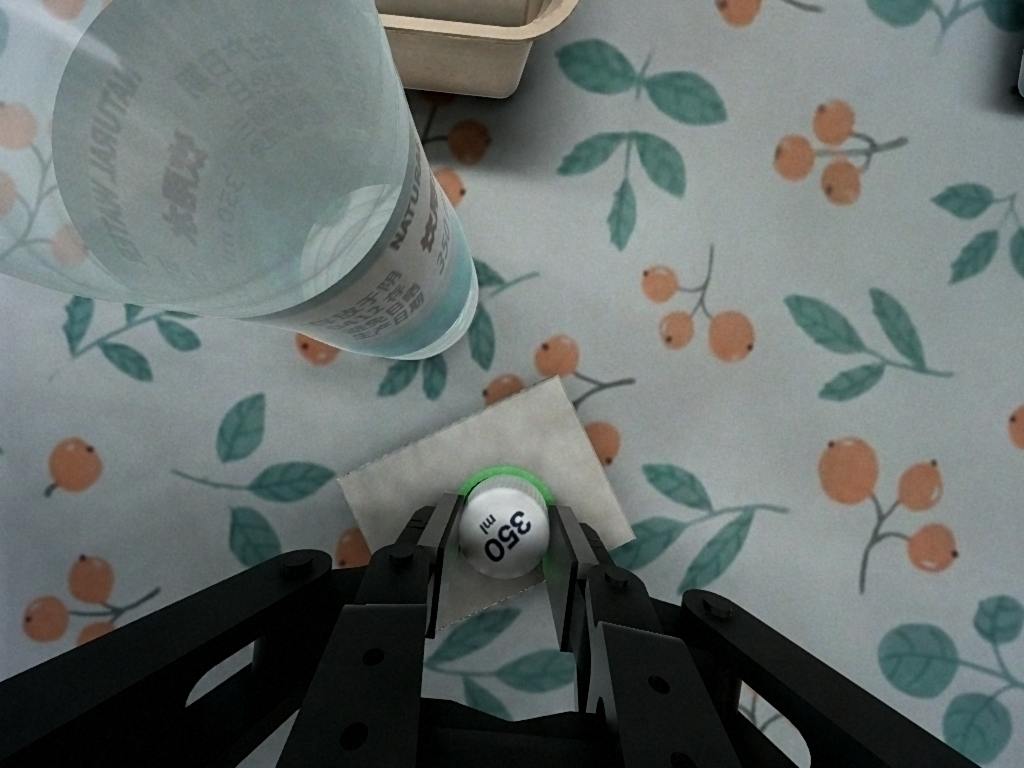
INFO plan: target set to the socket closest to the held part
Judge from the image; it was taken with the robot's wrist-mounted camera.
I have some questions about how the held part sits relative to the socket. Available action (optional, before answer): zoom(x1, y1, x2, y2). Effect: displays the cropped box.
zoom(420, 430, 600, 610)
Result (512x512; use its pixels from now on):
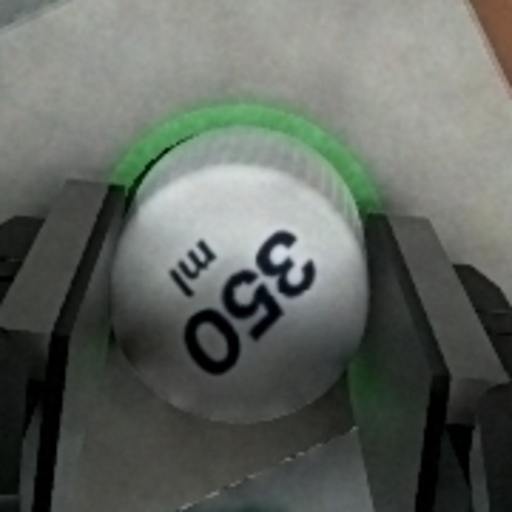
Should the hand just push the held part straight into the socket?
Not yet. Shift the held part 2.5 mm away from the camera. Then slide it straight in.
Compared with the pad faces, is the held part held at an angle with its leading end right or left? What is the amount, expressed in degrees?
3.1° right
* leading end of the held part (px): (243, 242)
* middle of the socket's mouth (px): (239, 254)
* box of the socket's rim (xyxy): [111, 127, 366, 381]
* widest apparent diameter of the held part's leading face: 237 px
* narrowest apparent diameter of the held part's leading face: 231 px
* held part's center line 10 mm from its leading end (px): (239, 279)
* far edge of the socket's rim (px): (227, 382)
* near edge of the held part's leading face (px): (253, 125)
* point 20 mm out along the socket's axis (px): (232, 330)
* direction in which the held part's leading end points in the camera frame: [0.03, -0.04, 1.00]
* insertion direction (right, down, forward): [0.01, 0.00, 1.00]
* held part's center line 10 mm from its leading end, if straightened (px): (241, 276)
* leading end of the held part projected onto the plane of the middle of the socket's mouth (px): (244, 235)
